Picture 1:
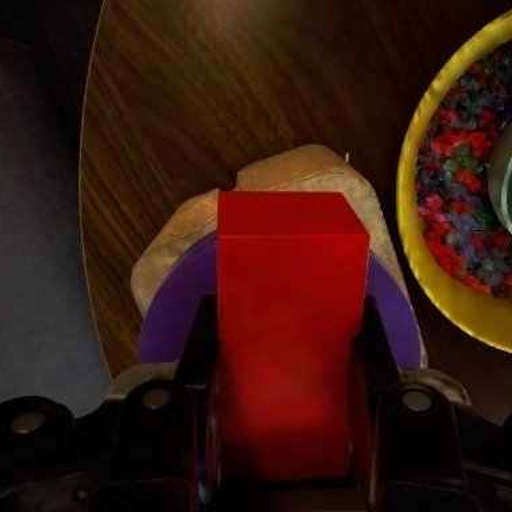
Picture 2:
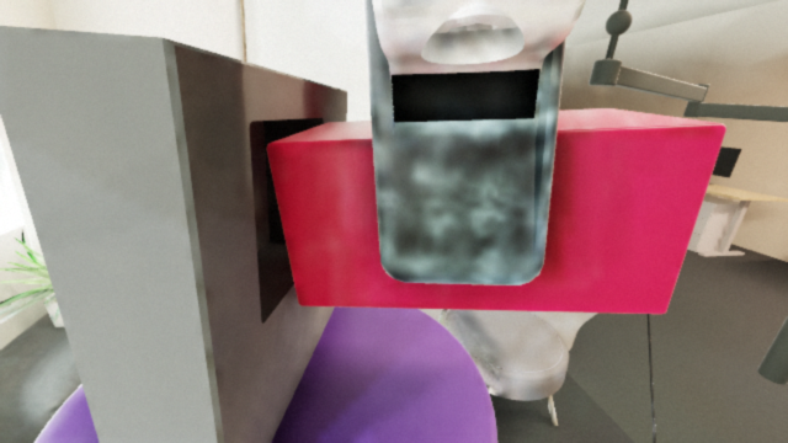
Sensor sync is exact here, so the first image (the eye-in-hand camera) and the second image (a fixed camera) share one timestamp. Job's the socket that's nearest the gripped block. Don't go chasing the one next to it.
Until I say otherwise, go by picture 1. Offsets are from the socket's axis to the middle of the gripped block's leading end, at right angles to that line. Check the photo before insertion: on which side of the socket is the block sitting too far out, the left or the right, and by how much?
The left, 2 mm
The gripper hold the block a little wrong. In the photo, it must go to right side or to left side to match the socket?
Right side
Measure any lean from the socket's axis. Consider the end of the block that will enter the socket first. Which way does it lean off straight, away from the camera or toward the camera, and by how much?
Away from the camera, 7°
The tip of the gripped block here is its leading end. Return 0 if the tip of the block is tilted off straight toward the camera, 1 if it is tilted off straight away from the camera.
1
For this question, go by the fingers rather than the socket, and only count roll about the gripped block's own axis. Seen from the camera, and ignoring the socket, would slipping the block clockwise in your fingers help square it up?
Yes
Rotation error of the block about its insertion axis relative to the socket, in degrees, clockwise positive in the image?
-4
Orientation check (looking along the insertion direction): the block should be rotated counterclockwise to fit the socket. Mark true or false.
False
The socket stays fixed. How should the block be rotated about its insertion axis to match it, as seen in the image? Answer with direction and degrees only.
clockwise 4 degrees
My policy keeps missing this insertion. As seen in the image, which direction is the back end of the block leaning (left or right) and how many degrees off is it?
Right, 2 degrees
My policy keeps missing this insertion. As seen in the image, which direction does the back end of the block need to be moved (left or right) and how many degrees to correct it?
Left, 2 degrees
